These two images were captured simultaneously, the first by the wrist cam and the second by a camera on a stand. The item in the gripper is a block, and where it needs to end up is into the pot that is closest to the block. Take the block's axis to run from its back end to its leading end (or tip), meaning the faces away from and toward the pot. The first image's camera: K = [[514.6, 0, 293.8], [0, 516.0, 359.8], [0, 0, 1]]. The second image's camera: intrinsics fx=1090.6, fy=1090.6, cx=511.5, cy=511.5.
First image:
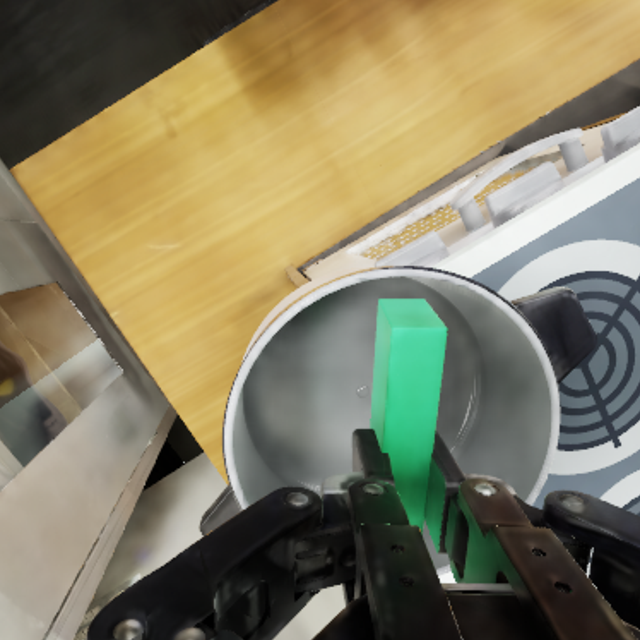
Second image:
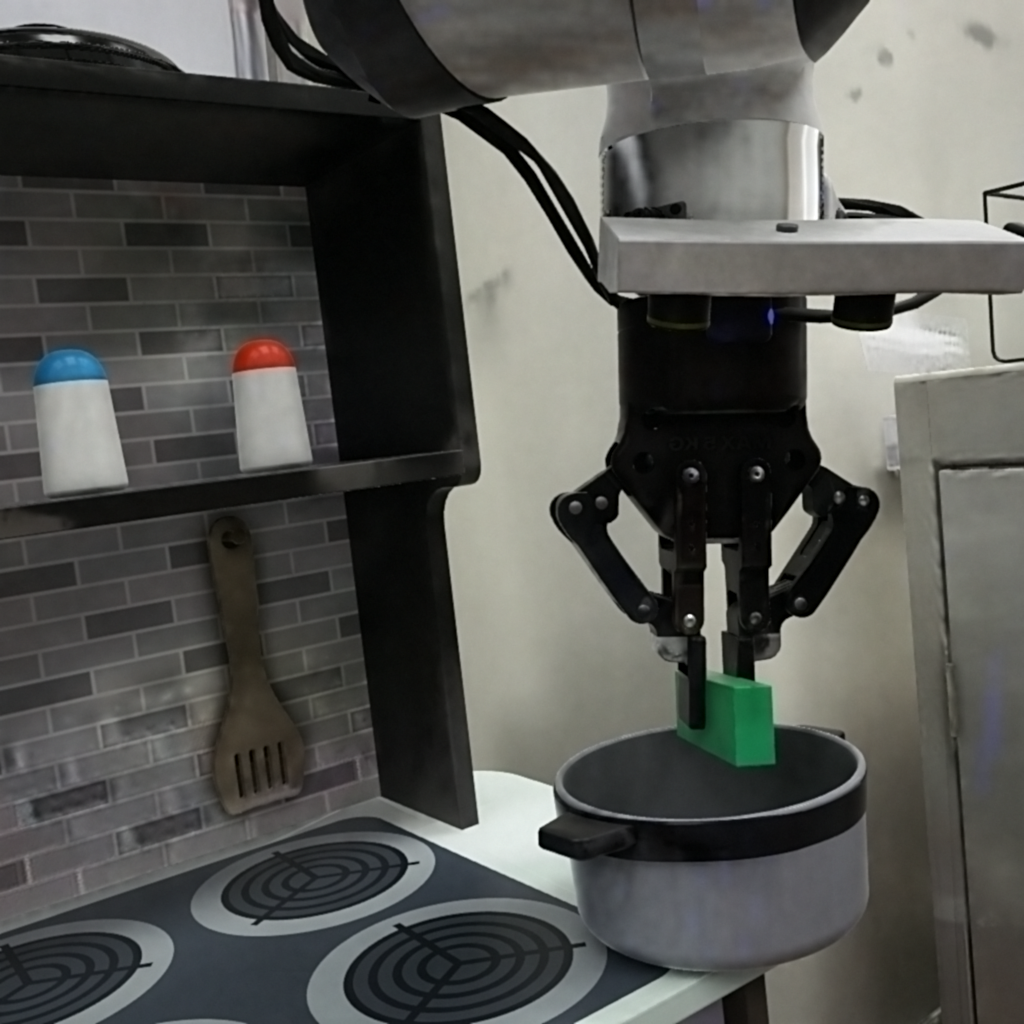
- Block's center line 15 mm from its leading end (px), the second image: [719, 711]
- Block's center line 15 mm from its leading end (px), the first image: [398, 449]

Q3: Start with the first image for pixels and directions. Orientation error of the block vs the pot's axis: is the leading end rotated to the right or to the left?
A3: Right

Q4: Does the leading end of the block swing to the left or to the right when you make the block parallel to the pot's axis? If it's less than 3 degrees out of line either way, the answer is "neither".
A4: Left
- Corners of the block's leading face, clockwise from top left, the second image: [676, 735], [709, 734], [776, 764], [736, 767]
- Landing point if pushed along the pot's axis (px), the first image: [384, 417]
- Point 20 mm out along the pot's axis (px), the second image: [700, 717]
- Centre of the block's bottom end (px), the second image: [721, 748]

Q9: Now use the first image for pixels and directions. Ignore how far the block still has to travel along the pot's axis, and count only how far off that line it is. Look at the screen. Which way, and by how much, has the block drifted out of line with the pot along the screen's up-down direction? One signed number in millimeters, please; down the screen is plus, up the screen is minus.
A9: -9.2 mm

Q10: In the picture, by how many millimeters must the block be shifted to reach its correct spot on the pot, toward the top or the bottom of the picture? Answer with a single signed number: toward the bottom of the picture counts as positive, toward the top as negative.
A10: +9.2 mm
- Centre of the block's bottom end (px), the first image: [391, 425]
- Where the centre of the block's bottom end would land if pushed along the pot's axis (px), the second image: [723, 769]
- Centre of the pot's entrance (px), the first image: [396, 440]

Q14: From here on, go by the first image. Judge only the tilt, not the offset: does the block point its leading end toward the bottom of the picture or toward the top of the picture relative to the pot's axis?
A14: Up

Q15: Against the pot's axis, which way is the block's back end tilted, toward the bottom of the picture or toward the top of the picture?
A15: Down
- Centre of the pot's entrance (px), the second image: [706, 764]
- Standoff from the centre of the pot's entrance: 8.6 mm
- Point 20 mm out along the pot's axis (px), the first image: [412, 464]
